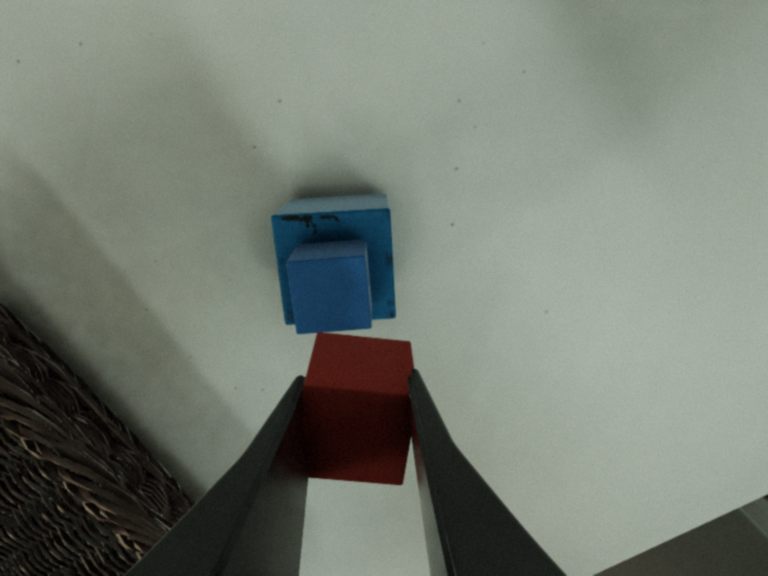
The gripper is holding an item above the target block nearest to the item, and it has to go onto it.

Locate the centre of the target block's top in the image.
(329, 296)
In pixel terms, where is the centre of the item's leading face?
(359, 377)
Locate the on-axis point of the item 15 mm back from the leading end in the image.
(357, 406)
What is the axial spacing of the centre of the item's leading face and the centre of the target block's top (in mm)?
37.5
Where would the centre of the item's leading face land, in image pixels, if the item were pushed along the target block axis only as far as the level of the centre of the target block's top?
(362, 329)
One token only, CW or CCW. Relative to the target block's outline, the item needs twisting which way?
CCW
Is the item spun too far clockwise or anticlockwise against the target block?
clockwise
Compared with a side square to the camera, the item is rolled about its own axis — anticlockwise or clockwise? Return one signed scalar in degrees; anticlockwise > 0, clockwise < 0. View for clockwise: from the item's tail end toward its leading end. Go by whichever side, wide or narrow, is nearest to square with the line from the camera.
-3
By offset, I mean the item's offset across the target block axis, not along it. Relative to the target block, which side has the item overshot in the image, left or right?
Right
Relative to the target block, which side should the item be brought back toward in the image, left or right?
Left
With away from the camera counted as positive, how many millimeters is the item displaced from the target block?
11.3 mm
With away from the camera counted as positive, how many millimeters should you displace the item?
-11.3 mm
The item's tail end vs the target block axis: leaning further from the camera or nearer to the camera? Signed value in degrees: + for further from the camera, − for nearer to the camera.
4
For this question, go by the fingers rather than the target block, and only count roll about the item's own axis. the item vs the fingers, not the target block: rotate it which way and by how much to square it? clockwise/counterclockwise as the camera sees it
counterclockwise, 10°
